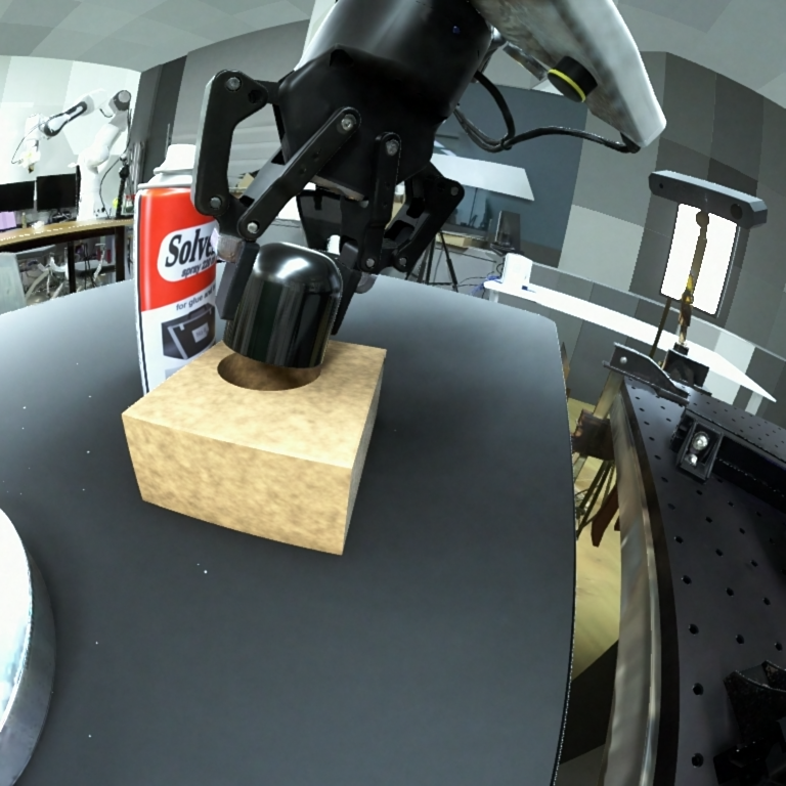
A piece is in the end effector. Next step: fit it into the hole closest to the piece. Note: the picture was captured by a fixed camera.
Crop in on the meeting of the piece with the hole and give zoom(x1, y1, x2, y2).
zoom(160, 200, 440, 480)
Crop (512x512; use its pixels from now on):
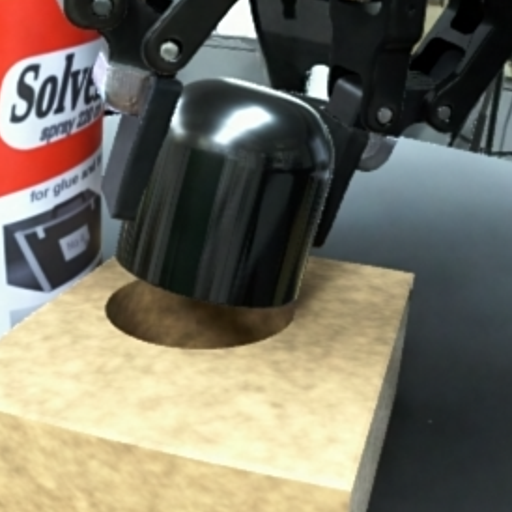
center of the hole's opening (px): [200, 305]
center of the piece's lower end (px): [207, 271]
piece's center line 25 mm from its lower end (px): [229, 184]
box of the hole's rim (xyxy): [105, 271, 294, 349]
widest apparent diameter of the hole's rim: 190 px
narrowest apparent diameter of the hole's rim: 78 px
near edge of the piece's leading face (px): [208, 303]
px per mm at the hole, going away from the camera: 1.4
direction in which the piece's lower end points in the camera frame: [-0.32, 0.90, 0.30]
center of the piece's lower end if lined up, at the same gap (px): [201, 267]

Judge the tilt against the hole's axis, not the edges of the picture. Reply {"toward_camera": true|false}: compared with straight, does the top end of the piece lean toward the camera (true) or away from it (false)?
{"toward_camera": false}

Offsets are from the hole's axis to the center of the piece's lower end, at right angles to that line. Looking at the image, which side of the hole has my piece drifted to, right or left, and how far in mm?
Right, 1.7 mm

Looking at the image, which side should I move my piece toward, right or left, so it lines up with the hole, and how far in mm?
Left, 1.7 mm

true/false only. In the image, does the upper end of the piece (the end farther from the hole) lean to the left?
false

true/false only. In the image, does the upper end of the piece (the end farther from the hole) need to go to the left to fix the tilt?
true
